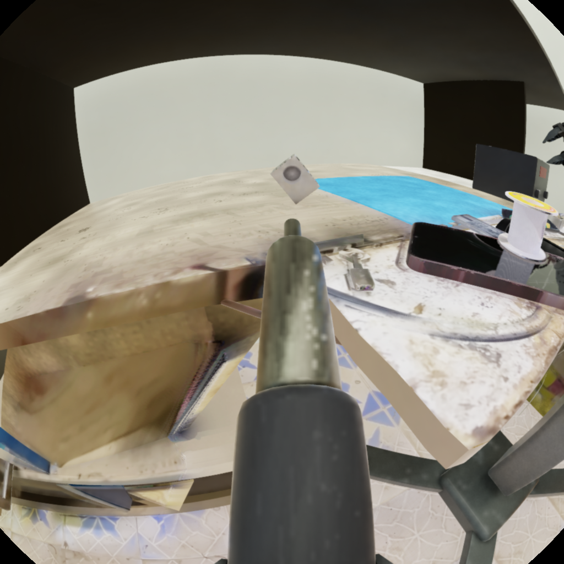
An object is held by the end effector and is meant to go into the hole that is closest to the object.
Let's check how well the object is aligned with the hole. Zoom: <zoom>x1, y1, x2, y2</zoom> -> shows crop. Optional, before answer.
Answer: <zoom>150, 160, 380, 390</zoom>
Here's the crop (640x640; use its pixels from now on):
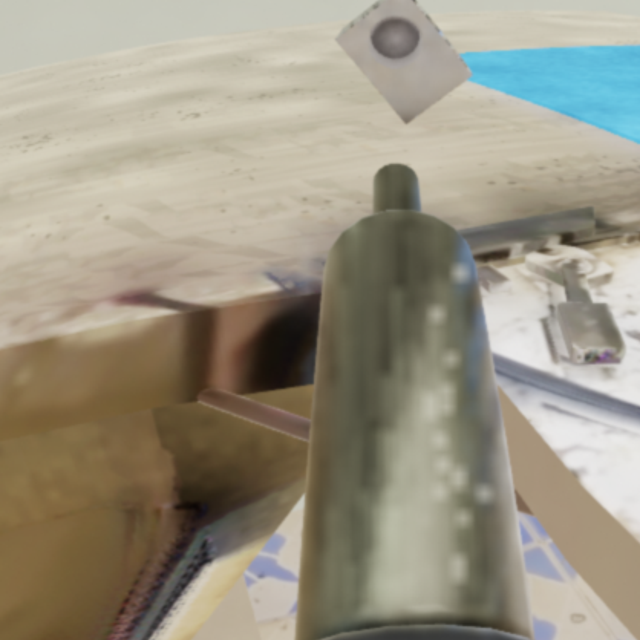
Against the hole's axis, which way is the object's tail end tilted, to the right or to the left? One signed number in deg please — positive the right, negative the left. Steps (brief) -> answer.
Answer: Leading end at (395, 182)
50 mm back along its center line: (405, 391)
If it were straight, that would be at (395, 322)
The difference has a component of 12.5 px to the right
At about 8.64 px/mm, that's 12.5 / 8.64 = 1.4 mm
Its tail end leans asin(1.4 / 50) = 2° that way, so its leading end points to the left
Answer: 2
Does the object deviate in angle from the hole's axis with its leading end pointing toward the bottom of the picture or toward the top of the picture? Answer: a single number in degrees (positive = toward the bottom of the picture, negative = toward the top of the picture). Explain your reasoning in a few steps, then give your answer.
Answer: Leading end at (395, 182)
50 mm back along its center line: (405, 391)
If it were straight, that would be at (395, 322)
The difference has a component of 73.3 px toward the bottom of the picture
At about 7.32 px/mm, that's 73.3 / 7.32 = 10.0 mm
Its tail end leans asin(10.0 / 50) = 12° that way, so its leading end points toward the top of the picture
Answer: -12
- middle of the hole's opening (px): (395, 42)
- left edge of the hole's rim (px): (367, 42)
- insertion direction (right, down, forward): [0.04, -0.51, 0.86]
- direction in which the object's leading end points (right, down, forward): [0.01, -0.67, 0.74]
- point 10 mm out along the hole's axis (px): (395, 45)
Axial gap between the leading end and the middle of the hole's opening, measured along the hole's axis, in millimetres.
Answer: Hard to tell when looking along the axis: about 174 to 208 mm. A side view would help.
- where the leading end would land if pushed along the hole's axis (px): (395, 42)
